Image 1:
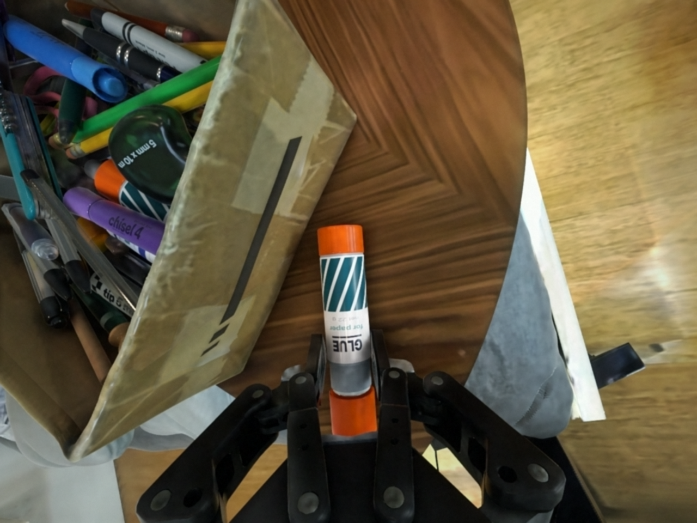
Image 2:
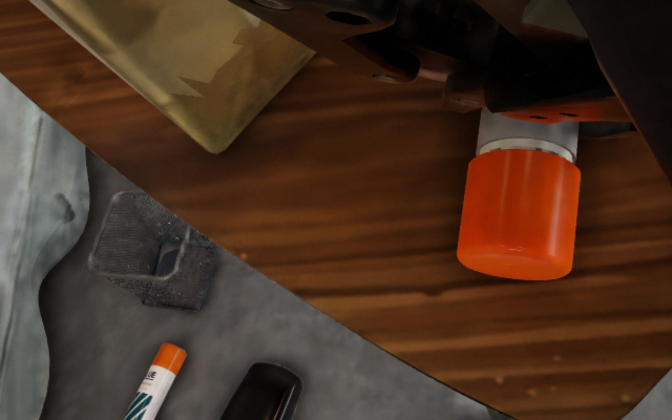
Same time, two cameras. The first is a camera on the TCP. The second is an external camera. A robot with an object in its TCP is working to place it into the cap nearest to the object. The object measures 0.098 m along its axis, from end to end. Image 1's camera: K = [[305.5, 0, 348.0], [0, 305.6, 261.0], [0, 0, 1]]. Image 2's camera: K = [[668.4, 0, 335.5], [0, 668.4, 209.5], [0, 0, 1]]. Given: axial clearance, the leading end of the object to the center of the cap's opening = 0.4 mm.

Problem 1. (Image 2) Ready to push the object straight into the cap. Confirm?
Yes. It's lined up and straight, so guide it straight in.
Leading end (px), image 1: (351, 389)
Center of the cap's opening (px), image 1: (351, 390)
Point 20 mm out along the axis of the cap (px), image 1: (349, 357)
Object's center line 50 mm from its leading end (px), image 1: (345, 306)
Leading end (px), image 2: (523, 169)
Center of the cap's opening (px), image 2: (522, 170)
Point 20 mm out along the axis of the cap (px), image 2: (530, 99)
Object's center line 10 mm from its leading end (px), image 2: (527, 133)
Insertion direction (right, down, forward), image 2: [-0.18, 0.94, -0.28]
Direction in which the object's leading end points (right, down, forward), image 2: [-0.18, 0.94, -0.29]
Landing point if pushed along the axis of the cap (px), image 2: (523, 170)
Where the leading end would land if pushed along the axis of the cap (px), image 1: (351, 390)

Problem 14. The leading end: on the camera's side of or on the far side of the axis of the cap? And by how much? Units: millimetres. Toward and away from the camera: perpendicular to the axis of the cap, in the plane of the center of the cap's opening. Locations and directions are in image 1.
0.0 mm
